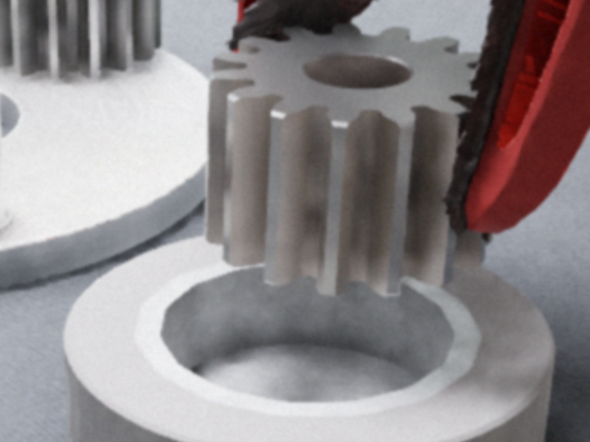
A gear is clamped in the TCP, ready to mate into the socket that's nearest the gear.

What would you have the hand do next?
Move the gear 5 mm to the left and 5 mm toward the viewer. Then slide it straight in.
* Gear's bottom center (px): [346, 234]
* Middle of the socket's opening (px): [305, 328]
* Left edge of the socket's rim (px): [160, 321]
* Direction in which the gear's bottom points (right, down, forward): [0.01, 0.86, 0.51]
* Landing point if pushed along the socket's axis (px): [342, 313]
